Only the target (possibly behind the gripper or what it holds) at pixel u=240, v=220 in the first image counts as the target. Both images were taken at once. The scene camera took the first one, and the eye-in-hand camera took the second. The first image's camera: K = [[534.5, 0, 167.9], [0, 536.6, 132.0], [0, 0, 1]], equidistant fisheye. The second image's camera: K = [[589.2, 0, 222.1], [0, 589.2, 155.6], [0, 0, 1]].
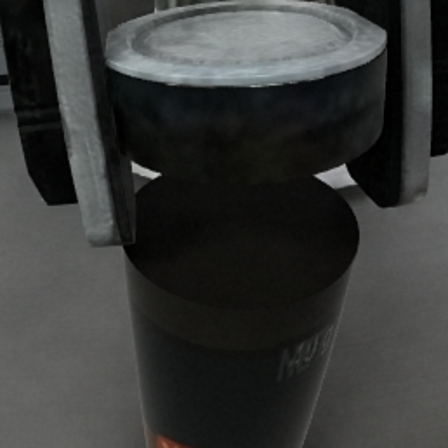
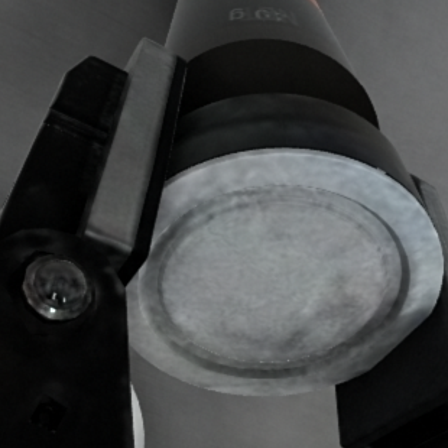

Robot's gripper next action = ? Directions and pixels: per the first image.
Swing the gripped cap's tail end 4° right and 3° towards the camera, pivoting on its leading end. Then push it straight on.
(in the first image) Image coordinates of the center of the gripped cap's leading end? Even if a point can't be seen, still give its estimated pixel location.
(246, 113)
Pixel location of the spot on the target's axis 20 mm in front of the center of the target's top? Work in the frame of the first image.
(245, 112)
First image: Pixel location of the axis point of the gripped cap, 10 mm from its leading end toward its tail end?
(243, 48)
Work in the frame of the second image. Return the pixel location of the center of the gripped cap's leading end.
(264, 223)
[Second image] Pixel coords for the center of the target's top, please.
(259, 155)
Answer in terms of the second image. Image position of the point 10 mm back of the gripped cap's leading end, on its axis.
(271, 276)
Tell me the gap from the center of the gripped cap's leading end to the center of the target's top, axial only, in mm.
19.6 mm
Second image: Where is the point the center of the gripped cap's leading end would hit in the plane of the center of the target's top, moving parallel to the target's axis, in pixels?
(258, 156)
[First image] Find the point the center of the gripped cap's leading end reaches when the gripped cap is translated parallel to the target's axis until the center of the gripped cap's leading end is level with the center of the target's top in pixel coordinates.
(240, 219)
